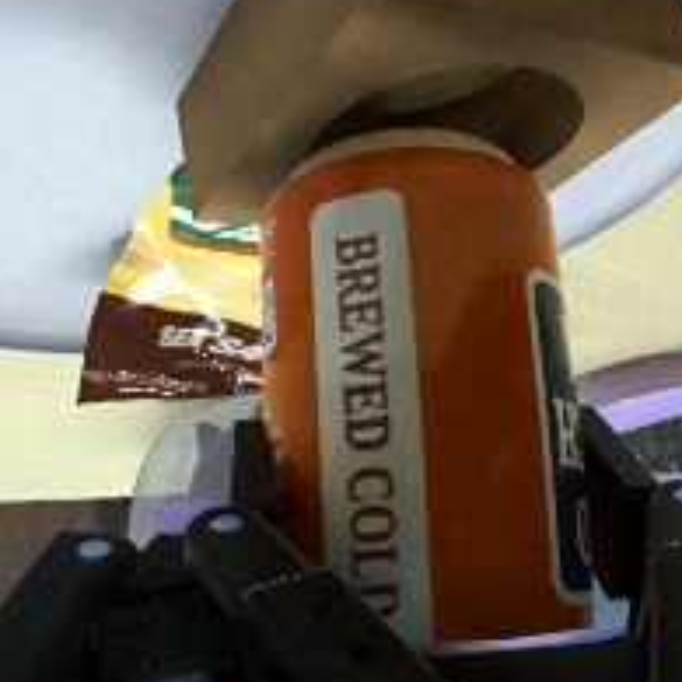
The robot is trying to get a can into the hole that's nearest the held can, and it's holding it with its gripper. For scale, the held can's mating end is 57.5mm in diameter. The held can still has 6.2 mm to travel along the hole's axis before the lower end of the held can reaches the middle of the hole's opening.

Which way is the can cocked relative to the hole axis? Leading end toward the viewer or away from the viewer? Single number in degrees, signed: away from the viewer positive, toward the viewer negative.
3

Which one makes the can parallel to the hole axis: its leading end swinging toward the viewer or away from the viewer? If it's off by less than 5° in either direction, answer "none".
none

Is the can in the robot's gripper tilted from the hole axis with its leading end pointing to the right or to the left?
Right
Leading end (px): [402, 185]
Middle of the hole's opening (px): [446, 145]
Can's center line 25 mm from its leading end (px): [412, 302]
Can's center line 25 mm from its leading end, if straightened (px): [429, 301]
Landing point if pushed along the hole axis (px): [395, 158]
